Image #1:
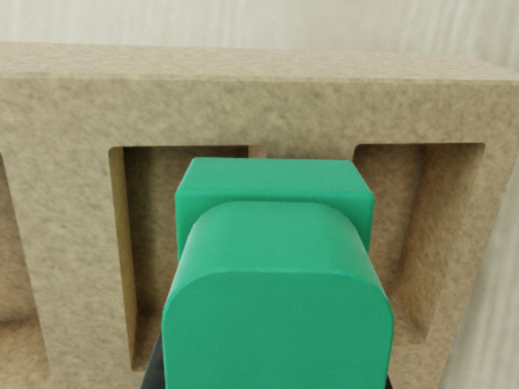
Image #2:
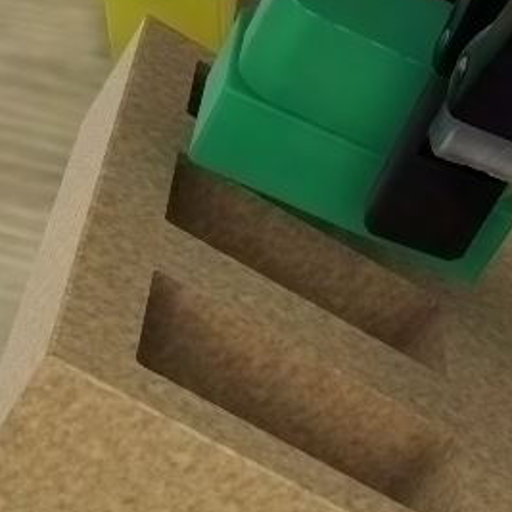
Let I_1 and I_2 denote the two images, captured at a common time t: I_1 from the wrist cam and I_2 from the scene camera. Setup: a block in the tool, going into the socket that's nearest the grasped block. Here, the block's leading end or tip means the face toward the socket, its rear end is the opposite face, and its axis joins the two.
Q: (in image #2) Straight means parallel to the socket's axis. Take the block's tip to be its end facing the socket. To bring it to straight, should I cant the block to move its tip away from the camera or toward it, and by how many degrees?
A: Tip toward the camera, 11.7°
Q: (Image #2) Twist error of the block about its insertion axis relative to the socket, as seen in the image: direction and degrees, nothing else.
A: counterclockwise 1.5°
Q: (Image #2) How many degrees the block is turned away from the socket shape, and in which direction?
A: 1.5° counterclockwise
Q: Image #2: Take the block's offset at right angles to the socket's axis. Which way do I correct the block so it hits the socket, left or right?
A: right
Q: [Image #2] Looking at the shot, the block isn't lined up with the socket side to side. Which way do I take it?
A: Right
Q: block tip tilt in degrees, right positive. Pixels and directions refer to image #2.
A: 3.3
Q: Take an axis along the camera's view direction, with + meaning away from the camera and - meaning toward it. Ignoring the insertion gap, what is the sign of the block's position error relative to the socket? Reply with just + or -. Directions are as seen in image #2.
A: +
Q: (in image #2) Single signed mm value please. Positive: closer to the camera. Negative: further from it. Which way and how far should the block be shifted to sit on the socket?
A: 15.2
